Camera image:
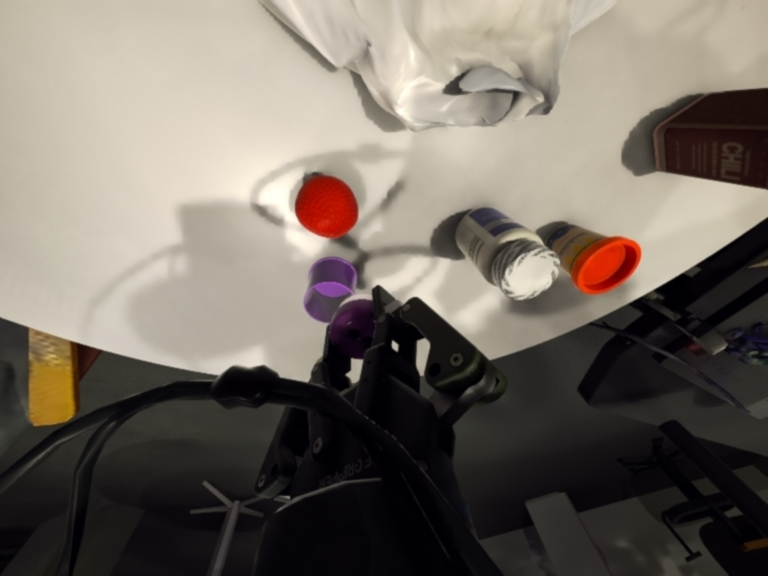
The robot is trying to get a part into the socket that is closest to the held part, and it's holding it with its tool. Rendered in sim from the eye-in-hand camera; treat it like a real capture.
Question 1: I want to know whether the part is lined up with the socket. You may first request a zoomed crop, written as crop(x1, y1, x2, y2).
crop(260, 200, 460, 400)
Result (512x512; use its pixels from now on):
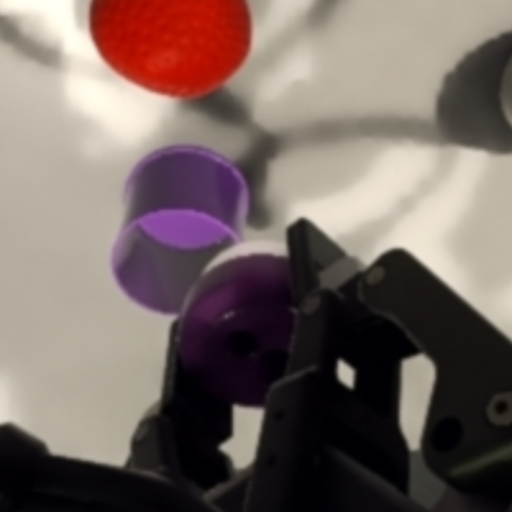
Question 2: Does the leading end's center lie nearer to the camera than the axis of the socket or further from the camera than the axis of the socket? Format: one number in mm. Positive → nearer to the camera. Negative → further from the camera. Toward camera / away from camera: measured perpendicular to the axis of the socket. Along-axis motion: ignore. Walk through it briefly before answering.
Leading end at (263, 296), socket at (179, 265)
Gap along the axis ≈ 19.6 mm
Pushed straight in, it lands at (261, 259)
Its miss has a component of 8.4 px nearer to the camera
Scale that way ≈ 2.45 px/mm
Offset = 8.4 / 2.45 = 3.4 mm
Answer: +3.4
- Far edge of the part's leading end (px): (259, 347)
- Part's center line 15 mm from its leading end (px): (262, 327)
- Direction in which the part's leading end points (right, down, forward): [-0.05, -0.49, 0.87]
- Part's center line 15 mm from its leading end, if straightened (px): (265, 330)
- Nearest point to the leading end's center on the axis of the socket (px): (175, 304)
